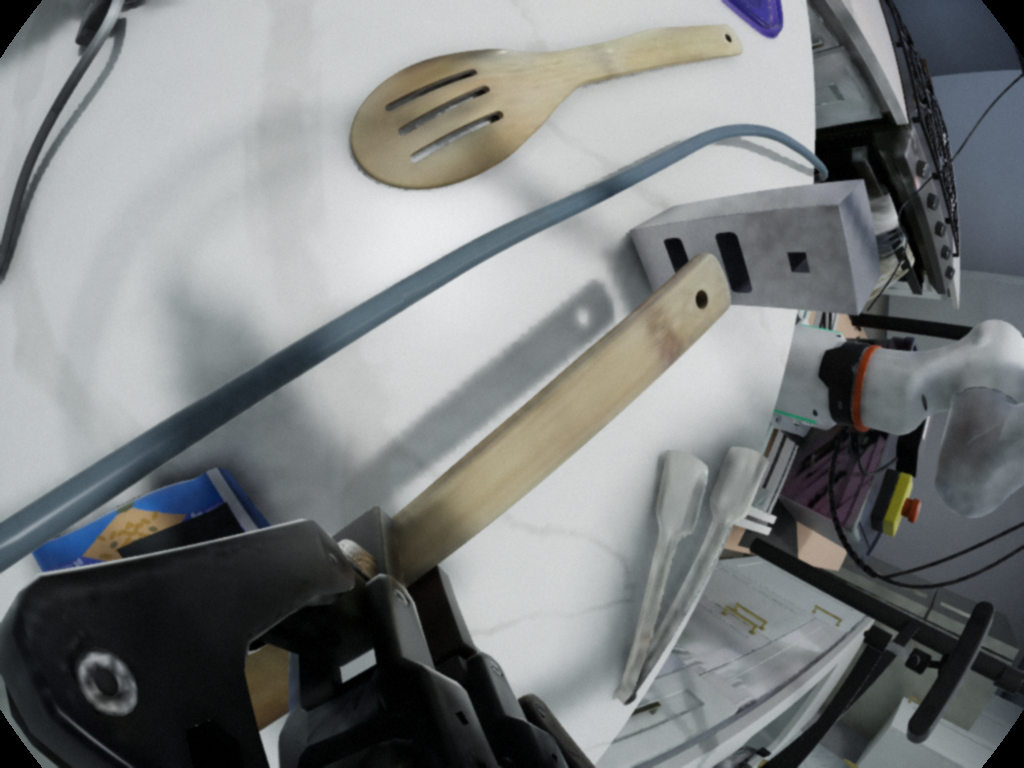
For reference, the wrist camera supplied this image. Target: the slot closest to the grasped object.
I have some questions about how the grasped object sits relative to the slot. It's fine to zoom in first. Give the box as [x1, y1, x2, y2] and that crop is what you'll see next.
[560, 140, 870, 450]
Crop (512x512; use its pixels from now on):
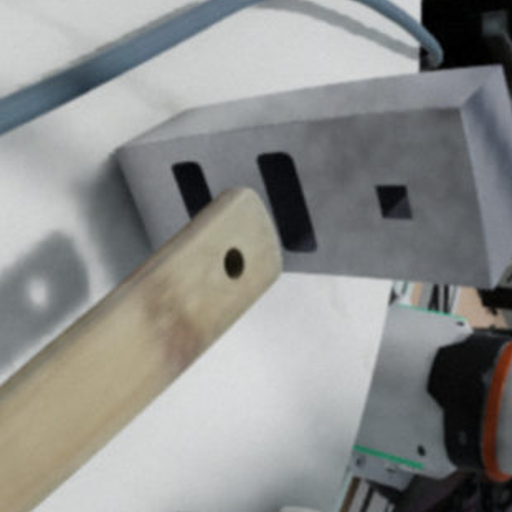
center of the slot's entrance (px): [287, 203]
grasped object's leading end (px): [262, 223]
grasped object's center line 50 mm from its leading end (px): [138, 337]
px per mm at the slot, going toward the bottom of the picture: 3.8
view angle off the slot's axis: 40 degrees
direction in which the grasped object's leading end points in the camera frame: [0.76, -0.61, 0.23]
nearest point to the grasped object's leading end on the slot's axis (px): [259, 226]
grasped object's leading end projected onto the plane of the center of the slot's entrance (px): [290, 200]
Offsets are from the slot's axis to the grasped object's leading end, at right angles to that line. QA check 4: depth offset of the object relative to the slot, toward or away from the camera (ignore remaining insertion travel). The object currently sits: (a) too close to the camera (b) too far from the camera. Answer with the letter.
a
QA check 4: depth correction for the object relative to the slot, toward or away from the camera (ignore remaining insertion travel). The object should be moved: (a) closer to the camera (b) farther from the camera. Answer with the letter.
b
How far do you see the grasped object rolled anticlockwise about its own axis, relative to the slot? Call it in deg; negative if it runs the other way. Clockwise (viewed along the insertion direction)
2
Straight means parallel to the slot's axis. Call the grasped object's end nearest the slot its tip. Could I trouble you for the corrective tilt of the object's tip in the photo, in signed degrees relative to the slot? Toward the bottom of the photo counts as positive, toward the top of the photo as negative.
+3°
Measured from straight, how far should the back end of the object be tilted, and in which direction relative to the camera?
2°, toward the camera
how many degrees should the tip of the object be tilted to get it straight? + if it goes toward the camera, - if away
-2°
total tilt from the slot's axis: 4 degrees
